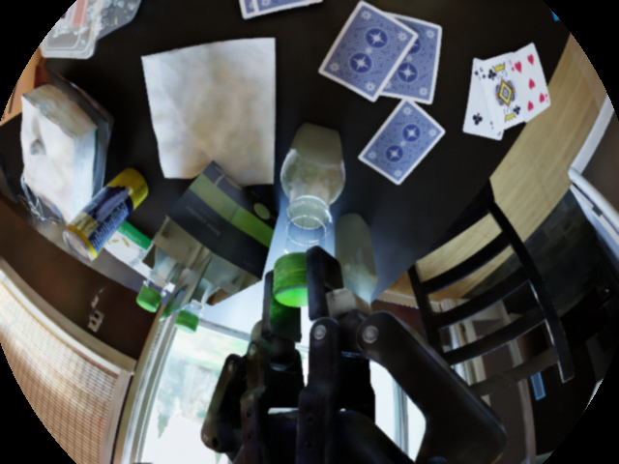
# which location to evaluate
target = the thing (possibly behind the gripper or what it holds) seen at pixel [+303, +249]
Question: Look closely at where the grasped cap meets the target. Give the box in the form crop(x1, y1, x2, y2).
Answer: crop(250, 200, 350, 300)
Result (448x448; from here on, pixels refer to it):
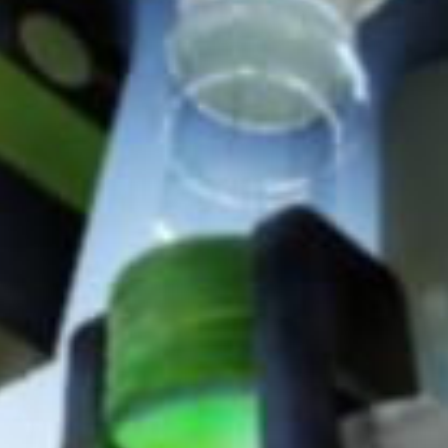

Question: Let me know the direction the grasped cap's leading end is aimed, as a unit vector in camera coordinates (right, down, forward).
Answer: [-0.06, -0.72, 0.69]

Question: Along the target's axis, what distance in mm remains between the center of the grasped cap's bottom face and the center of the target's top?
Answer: 3.5 mm

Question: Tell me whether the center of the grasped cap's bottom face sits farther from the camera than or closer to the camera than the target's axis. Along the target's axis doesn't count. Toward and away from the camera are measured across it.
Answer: Farther

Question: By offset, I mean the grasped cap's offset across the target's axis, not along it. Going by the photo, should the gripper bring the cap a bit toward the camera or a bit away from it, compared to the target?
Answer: A bit toward the camera, 9.9 mm.

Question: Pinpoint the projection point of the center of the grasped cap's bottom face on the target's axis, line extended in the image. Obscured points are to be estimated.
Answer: [239, 246]

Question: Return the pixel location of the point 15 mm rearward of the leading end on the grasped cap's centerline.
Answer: [222, 414]

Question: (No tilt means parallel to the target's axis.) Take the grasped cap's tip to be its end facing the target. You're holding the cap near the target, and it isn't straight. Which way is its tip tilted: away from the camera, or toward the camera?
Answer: toward

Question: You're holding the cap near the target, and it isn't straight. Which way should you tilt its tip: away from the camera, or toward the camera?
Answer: away

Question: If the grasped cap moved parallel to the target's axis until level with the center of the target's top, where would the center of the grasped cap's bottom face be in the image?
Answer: [221, 277]

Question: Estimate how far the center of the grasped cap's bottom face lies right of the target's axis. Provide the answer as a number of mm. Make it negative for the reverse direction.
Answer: -1.6

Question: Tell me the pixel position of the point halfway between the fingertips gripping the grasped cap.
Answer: [233, 300]

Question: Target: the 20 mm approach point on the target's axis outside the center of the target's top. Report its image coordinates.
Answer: [224, 369]

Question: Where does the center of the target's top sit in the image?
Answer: [242, 222]

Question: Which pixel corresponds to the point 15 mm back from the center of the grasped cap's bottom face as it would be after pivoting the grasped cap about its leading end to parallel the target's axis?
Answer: [204, 408]

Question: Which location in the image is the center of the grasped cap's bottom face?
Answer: [218, 300]
